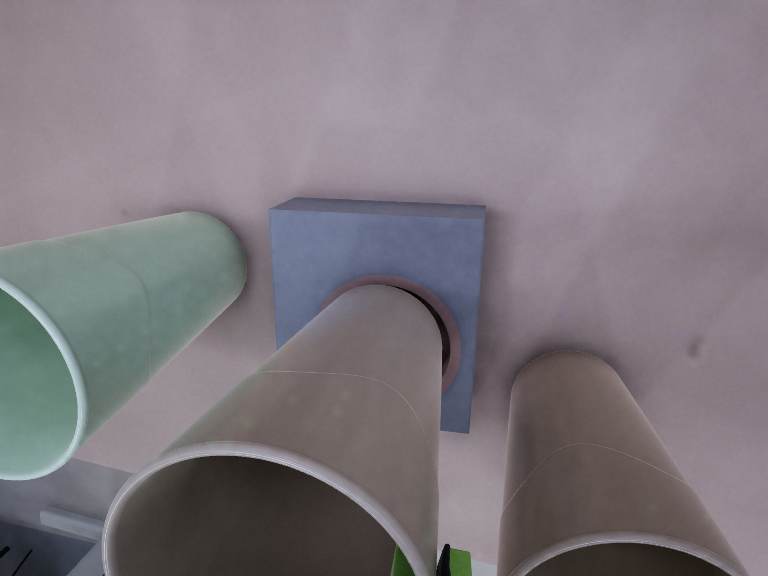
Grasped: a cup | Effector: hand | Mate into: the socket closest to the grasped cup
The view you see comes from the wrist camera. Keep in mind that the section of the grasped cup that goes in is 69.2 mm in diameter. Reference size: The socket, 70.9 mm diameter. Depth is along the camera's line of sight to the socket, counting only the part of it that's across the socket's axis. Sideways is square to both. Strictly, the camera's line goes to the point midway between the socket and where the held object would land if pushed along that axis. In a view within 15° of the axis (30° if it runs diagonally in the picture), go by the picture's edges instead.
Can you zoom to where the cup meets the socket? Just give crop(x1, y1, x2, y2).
crop(100, 90, 570, 560)
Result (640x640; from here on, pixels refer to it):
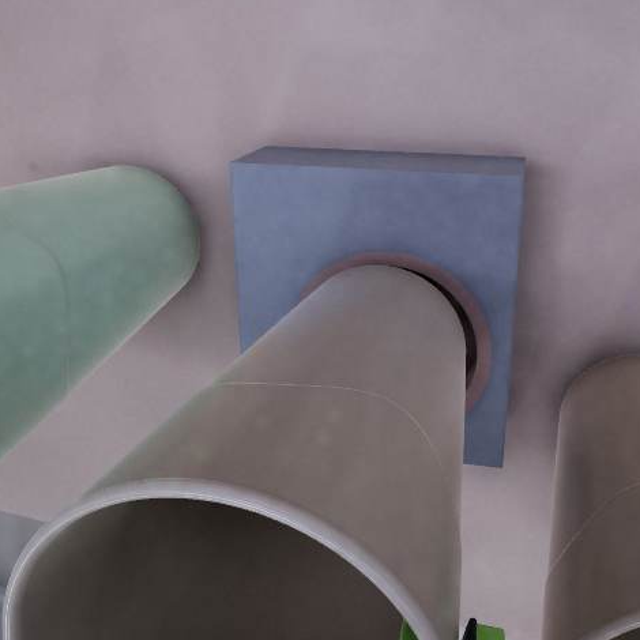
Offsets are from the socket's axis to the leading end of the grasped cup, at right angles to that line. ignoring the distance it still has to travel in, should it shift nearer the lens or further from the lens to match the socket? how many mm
further from the lens, 3.5 mm
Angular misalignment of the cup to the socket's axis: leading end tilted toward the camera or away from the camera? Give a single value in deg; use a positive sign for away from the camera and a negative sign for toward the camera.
0
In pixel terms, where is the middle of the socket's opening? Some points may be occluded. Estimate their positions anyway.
[388, 349]
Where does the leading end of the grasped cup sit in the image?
[381, 344]
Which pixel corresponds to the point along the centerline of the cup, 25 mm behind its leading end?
[368, 371]
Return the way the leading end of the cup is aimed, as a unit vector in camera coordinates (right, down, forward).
[0.19, -0.31, 0.93]
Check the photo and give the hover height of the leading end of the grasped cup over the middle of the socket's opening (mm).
5.3
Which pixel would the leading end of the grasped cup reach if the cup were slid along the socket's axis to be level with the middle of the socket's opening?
[384, 338]
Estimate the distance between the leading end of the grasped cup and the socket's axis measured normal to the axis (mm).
4.8
